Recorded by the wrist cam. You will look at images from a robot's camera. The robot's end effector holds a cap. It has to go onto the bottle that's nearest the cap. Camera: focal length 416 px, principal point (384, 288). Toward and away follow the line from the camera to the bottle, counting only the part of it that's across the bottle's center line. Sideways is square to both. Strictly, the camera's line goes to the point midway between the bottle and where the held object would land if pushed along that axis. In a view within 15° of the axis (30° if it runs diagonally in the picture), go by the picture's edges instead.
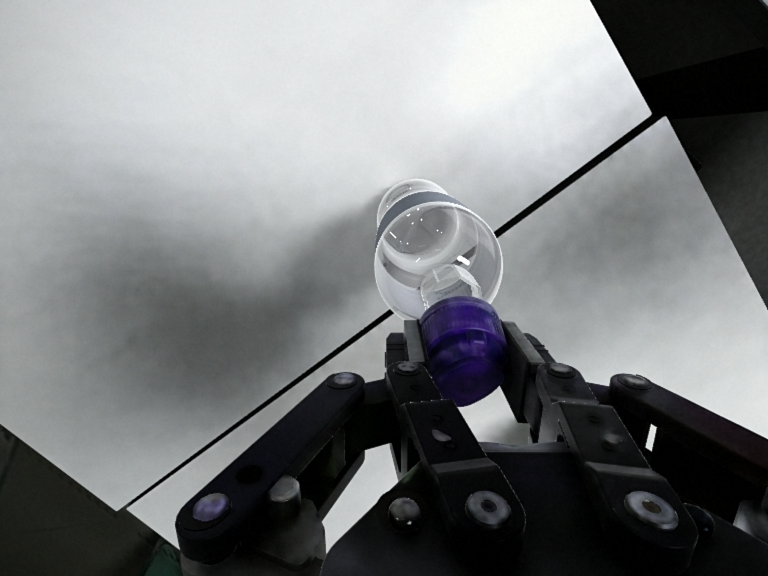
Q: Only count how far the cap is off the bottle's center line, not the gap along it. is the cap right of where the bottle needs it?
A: no
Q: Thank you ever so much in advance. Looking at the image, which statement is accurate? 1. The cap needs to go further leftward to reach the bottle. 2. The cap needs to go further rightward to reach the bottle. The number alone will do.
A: 2
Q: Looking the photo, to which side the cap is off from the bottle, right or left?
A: Left
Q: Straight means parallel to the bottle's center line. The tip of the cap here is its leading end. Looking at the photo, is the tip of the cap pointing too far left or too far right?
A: It's pointing too far right.
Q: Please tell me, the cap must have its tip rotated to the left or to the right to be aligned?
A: To the left.
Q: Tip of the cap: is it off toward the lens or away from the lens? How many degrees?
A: Toward the lens, 17°
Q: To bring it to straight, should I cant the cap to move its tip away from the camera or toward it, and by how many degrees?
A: Tip away from the camera, 17°
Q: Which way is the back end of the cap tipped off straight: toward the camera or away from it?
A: The back end is tipped away from the camera.
